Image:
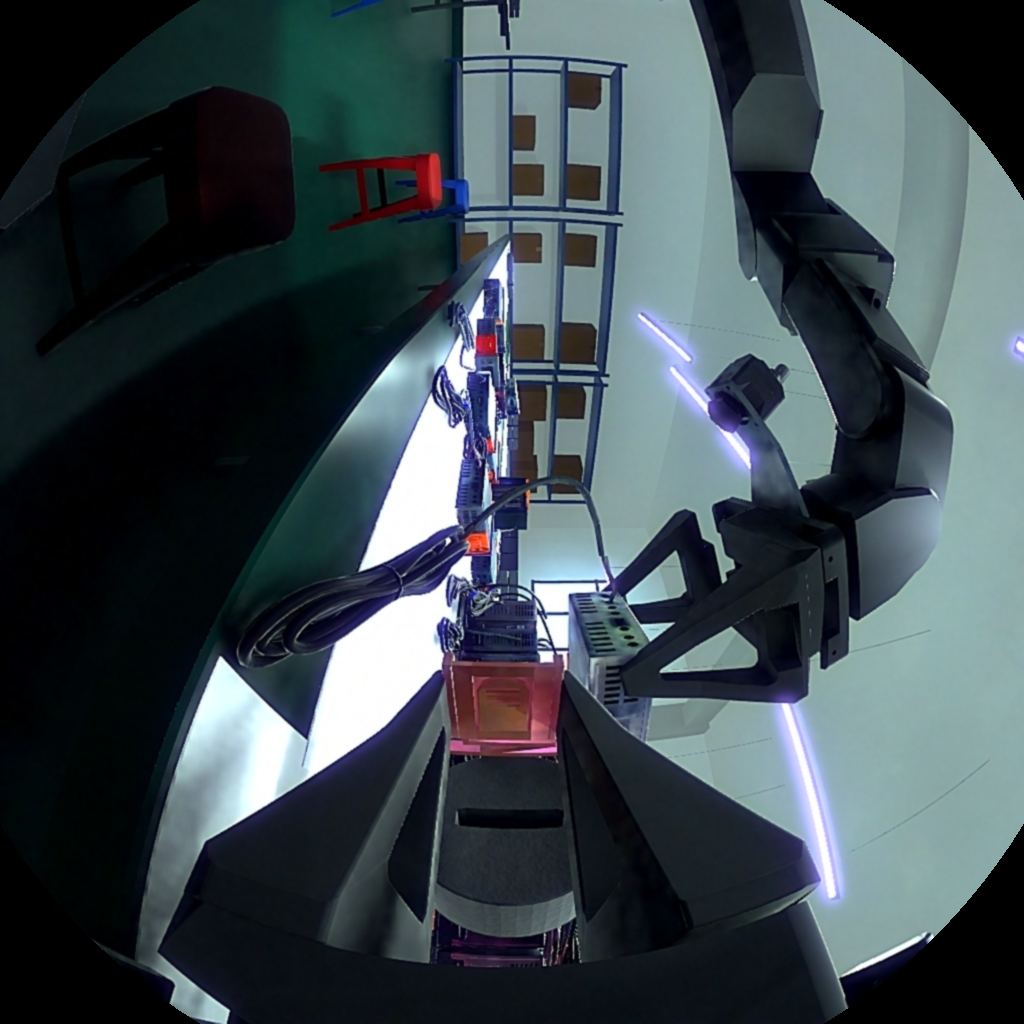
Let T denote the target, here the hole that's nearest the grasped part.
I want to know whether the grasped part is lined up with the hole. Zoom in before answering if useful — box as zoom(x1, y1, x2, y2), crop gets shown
zoom(370, 550, 650, 830)
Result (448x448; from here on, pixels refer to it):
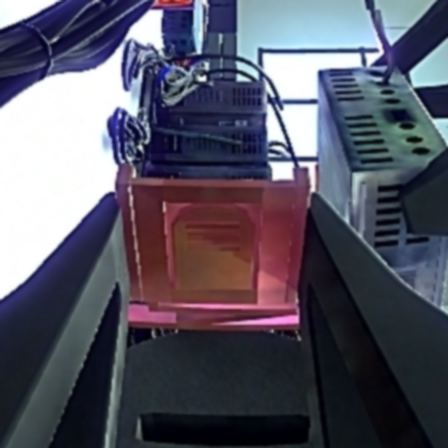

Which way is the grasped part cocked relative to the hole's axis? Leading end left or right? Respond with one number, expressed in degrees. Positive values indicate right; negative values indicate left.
0

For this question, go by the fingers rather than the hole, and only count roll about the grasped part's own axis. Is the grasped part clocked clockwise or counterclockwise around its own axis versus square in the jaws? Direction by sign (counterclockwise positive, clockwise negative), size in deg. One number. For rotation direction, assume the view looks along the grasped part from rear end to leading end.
-2

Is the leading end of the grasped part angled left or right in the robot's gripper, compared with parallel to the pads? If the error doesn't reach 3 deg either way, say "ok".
ok

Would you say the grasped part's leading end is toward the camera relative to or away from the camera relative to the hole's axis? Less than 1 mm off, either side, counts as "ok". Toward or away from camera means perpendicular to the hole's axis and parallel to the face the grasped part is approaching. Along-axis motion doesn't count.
ok

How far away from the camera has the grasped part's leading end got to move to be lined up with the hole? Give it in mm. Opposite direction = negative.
0.2

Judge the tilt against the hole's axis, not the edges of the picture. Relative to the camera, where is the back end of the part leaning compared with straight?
Toward the camera

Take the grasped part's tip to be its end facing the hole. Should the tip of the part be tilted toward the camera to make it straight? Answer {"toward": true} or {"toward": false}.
{"toward": true}
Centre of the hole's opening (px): (224, 430)
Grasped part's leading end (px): (214, 321)
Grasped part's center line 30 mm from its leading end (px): (213, 206)
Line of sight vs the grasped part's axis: 37 deg
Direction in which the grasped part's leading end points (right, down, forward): [0.00, 0.94, 0.34]
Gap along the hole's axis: 33.3 mm
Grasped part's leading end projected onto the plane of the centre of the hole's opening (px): (215, 431)
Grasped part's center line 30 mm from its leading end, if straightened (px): (214, 184)
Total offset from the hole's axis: 2.0 mm
